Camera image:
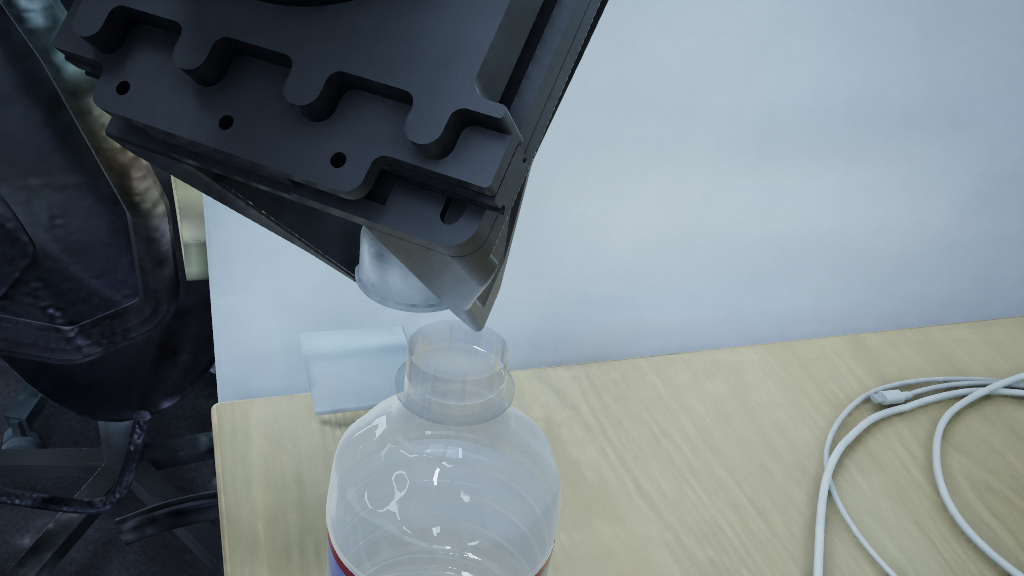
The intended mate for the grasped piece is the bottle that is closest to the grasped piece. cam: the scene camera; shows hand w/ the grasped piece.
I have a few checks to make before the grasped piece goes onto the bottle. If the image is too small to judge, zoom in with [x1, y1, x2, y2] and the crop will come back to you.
[230, 200, 510, 480]
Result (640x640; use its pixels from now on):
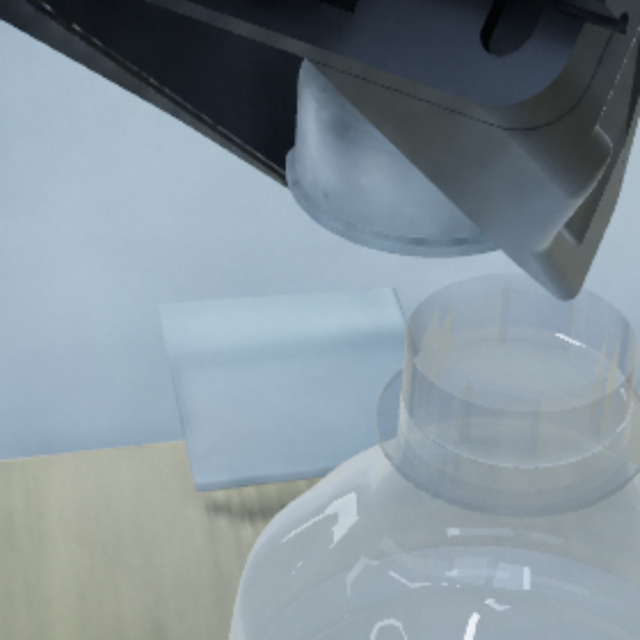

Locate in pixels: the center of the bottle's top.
(522, 337)

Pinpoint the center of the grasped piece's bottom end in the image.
(431, 174)

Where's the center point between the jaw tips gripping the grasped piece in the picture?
(458, 196)

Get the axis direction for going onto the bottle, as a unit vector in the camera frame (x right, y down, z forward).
[-0.10, 0.84, 0.54]

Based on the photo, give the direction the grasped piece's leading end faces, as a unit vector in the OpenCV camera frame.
[-0.09, 0.82, 0.57]

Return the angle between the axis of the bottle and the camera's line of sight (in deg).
54

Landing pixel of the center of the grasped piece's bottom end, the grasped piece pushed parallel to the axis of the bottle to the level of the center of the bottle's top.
(420, 358)

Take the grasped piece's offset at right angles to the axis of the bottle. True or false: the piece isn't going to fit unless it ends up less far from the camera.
False

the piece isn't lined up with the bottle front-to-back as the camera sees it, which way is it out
forward, toward the camera

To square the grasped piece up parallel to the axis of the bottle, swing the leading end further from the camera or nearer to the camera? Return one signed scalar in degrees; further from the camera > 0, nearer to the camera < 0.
-2
